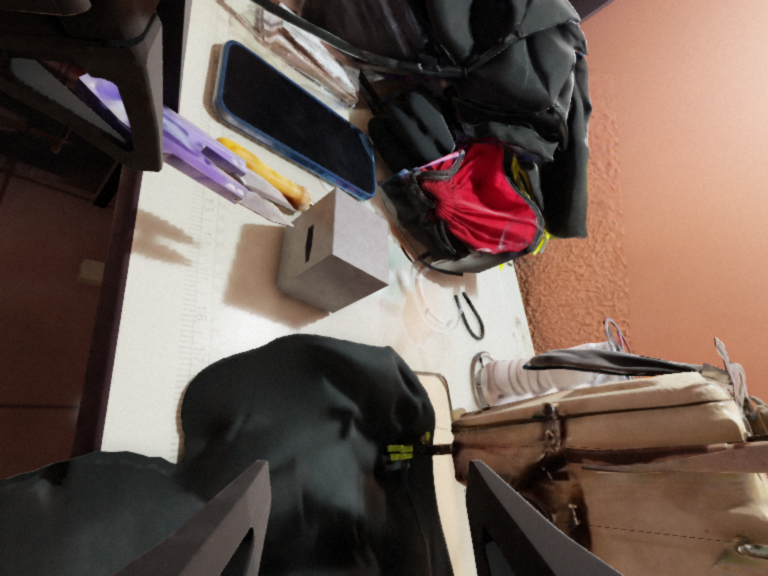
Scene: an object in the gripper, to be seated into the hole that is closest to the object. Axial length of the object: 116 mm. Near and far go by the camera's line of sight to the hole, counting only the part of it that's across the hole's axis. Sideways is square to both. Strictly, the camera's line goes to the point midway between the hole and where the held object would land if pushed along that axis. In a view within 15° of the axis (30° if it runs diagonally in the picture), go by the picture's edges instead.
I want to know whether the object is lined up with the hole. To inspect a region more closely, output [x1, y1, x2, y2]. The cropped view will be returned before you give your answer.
[110, 70, 390, 350]
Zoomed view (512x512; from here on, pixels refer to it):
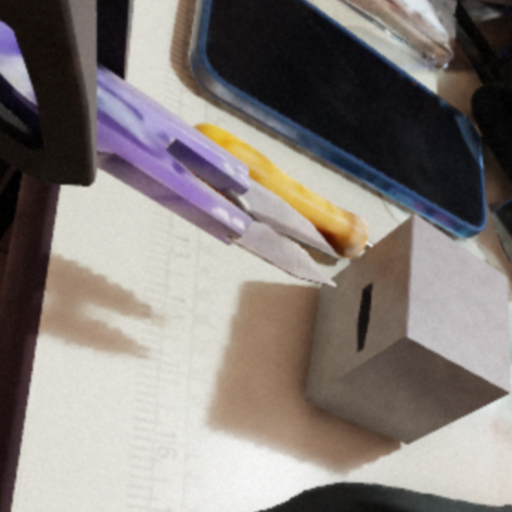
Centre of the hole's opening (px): [363, 317]
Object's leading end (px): [338, 273]
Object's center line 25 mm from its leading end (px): [276, 233]
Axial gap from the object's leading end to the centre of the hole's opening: 22.6 mm
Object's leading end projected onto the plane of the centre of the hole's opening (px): [390, 303]
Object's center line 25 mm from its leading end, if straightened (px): [272, 236]
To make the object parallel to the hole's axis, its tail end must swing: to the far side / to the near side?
Far side
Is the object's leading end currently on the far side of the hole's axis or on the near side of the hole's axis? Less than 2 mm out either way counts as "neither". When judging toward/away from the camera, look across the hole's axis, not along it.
Near side
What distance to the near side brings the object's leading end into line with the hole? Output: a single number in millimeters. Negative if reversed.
-13.0
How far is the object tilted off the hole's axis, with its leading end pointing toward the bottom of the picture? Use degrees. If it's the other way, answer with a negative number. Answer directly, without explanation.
+3
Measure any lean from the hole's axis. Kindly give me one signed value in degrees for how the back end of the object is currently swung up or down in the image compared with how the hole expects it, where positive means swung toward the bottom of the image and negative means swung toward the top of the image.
-3°
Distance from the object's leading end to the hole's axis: 15.9 mm
